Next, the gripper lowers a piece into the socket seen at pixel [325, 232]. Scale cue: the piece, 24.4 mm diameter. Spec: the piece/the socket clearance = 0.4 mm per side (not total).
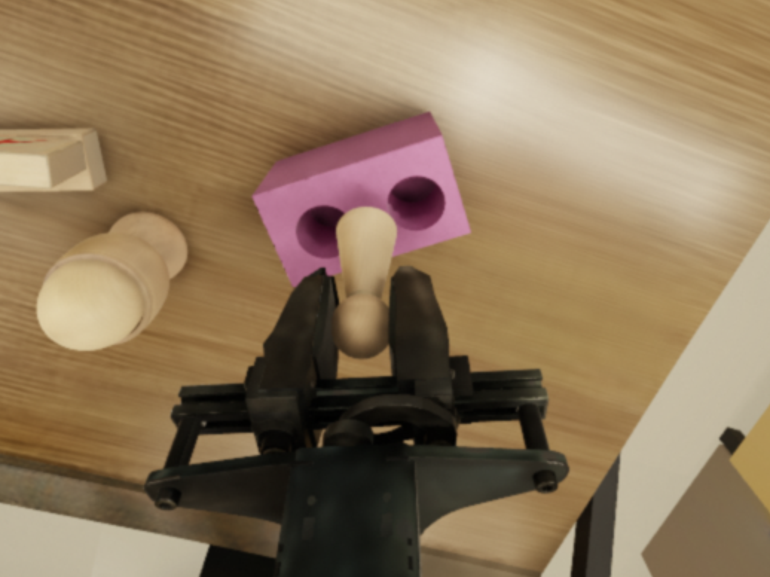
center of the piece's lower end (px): (366,231)
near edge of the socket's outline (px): (329,205)
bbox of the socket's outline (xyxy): [296, 205, 353, 258]
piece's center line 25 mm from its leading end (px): (364,273)
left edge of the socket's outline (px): (296,227)
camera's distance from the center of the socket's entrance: 22.6 cm
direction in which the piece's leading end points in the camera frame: [-0.03, -0.56, 0.83]
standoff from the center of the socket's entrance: 17 mm
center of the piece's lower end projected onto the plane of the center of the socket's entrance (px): (367,215)
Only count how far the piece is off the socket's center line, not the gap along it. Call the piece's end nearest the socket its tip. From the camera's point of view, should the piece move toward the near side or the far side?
Toward the far side.
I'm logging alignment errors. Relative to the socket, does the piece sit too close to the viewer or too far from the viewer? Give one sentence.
It sits too close to the viewer.
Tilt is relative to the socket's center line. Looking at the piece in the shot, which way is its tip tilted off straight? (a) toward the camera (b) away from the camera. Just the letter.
a
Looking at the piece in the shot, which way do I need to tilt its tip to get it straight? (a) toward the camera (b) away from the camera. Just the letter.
b
